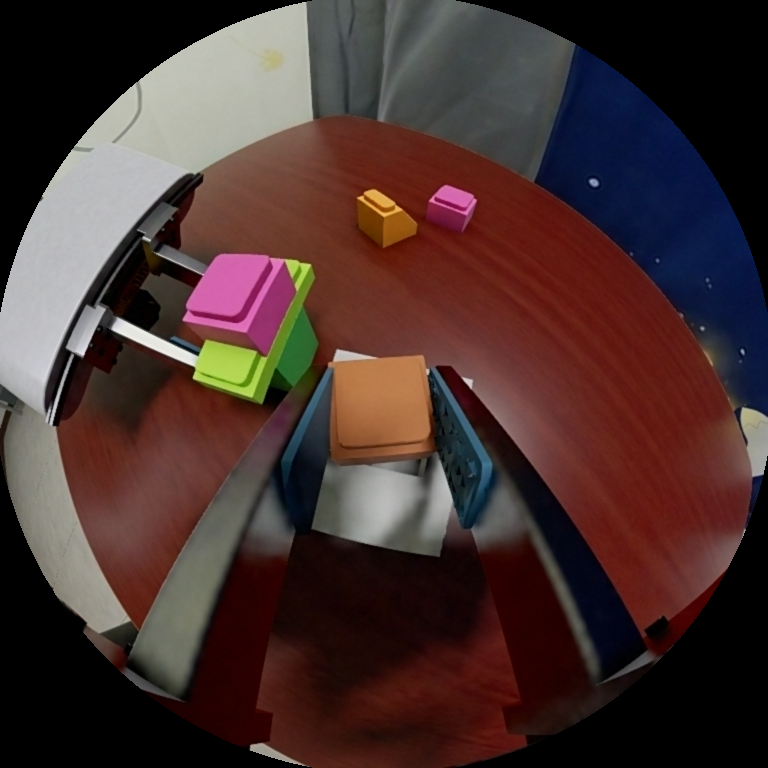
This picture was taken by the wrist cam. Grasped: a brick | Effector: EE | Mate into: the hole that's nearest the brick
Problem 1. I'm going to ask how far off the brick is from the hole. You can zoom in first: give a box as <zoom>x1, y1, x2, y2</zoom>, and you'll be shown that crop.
<zoom>240, 350, 450, 560</zoom>
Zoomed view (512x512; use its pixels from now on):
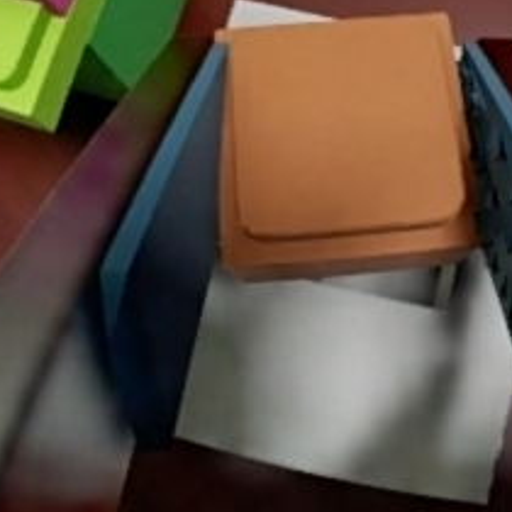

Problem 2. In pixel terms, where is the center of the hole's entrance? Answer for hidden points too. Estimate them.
(359, 177)

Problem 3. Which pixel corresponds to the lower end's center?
(340, 172)

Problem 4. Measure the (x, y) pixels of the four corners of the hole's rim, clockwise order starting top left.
(280, 50), (487, 97), (446, 311), (222, 258)

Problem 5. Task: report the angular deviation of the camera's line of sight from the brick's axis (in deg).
15 degrees

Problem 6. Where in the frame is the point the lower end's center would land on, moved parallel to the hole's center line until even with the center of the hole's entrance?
(340, 174)

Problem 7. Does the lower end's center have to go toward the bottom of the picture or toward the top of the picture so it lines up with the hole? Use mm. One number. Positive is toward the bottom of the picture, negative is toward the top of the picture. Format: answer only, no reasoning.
0.3

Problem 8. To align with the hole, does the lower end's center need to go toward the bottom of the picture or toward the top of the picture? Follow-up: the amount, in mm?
down, 0.3 mm

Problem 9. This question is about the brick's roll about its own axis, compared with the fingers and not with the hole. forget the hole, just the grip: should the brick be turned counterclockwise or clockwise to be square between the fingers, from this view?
clockwise

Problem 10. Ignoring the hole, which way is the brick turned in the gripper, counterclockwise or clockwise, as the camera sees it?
It's turned counterclockwise in the gripper.

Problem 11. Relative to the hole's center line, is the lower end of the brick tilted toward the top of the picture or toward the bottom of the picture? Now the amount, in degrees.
down, 4 degrees

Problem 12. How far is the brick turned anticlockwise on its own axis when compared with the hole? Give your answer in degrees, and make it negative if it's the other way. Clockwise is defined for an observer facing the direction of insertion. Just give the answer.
19

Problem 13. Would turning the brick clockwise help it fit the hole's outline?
Yes.

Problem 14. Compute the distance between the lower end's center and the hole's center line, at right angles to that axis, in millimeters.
3.0 mm
